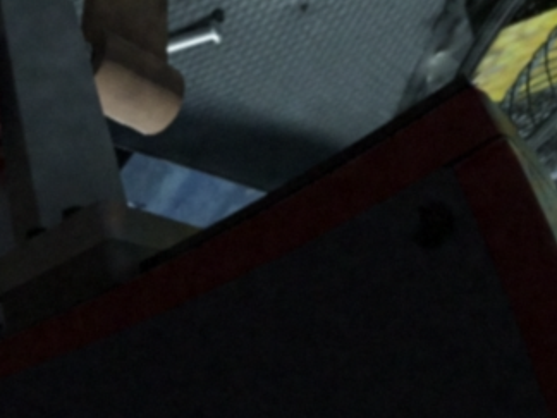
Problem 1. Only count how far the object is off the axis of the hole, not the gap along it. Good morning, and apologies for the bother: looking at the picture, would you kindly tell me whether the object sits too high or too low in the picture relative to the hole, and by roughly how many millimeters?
Too high, by 0.7 mm

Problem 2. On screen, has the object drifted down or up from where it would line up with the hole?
Up

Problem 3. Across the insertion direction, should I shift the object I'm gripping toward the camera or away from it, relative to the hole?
I should shift it away from the camera.
